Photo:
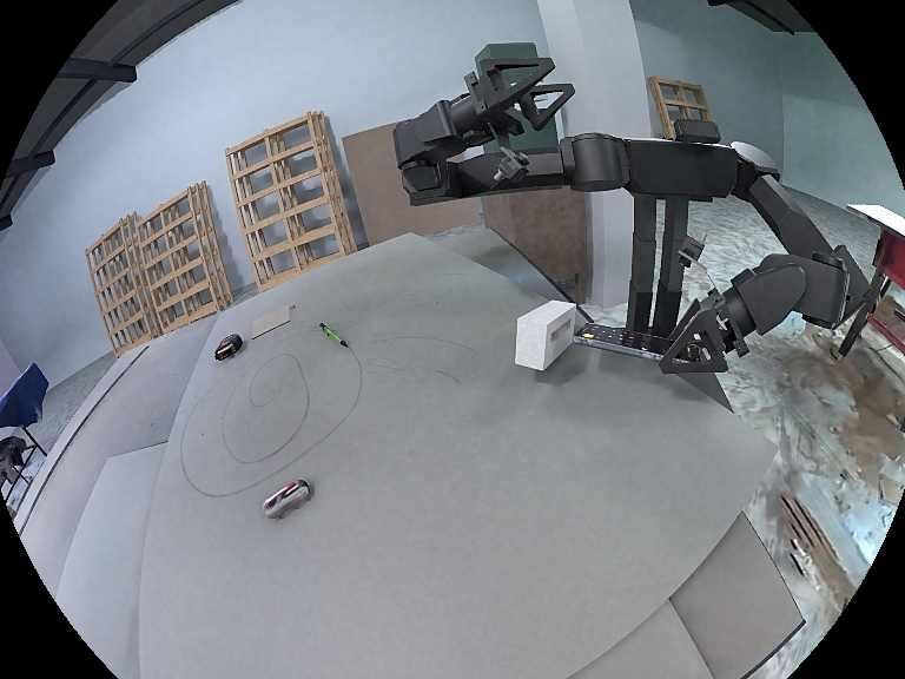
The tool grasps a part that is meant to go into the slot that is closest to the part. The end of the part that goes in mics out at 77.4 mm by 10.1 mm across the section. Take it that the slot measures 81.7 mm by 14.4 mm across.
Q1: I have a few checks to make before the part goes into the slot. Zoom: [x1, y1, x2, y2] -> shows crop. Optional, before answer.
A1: [530, 250, 790, 510]
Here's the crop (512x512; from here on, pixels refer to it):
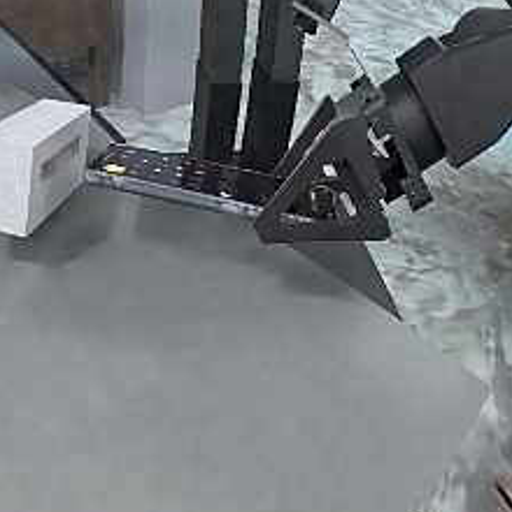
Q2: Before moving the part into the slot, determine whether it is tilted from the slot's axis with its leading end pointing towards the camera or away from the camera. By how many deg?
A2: 0°
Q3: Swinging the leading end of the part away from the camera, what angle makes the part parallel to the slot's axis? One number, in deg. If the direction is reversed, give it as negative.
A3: 0
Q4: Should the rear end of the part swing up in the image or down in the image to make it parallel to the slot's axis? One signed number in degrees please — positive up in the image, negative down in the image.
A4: 0
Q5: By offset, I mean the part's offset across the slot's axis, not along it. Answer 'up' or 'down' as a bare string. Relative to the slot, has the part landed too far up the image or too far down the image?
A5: up
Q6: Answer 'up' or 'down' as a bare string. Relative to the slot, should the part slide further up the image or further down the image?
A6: down
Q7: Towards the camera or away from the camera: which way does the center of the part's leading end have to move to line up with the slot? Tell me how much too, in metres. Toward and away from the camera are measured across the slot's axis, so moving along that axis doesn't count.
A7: Unclear from this view: somewhere between 0.023 m towards and 0.000 m. I'd look again from closer, or from another side.
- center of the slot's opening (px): (61, 158)
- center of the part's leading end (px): (96, 160)
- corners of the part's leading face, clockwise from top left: (82, 166), (109, 142), (108, 155), (80, 180)
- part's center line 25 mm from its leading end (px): (131, 167)
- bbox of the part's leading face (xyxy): [80, 142, 109, 180]
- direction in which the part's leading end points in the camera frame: [-0.79, -0.20, 0.57]
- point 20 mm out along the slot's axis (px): (89, 164)
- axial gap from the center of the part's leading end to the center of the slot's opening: 0.023 m
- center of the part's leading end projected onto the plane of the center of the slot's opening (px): (64, 154)
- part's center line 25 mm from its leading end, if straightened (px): (131, 167)
